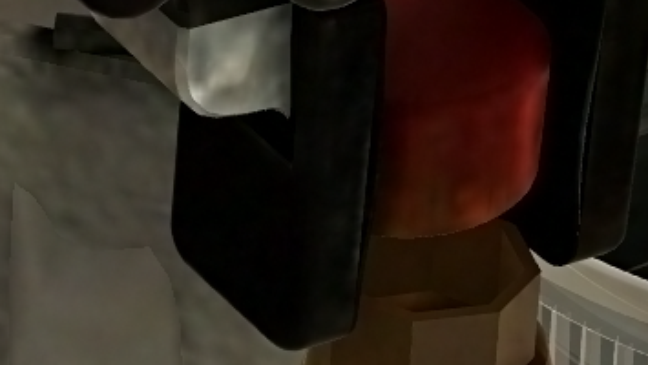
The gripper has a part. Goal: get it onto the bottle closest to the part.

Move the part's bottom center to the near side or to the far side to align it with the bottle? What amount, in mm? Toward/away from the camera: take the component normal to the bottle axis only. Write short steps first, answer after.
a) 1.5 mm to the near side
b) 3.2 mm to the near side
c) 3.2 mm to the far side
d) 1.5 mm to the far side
Bottom at (407, 162), bottle at (425, 258)
Gap along the axis ≈ 9.4 mm
Pushed straight on, it lands at (401, 248)
Its miss has a component of 8.8 px to the far side
Scale that way ≈ 5.88 px/mm
Offset = 8.8 / 5.88 = 1.5 mm
Answer: a
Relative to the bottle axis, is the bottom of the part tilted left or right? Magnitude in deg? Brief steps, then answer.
Bottom at (407, 162)
10 mm back along its center line: (412, 68)
If it were straight, that would be at (413, 68)
The difference has a component of 1.4 px left
At about 11.07 px/mm, that's 1.4 / 11.07 = 0.1 mm
Its tail end leans asin(0.1 / 10) = 1° that way, so its bottom points right
Answer: Right, 1 degree
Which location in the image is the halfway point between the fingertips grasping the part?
(397, 255)
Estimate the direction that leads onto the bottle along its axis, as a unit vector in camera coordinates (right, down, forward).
[-0.02, 0.85, 0.53]
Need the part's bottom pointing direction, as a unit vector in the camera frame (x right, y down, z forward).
[-0.01, 0.85, 0.53]
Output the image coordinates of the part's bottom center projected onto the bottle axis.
(431, 172)
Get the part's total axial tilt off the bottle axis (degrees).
1 degree
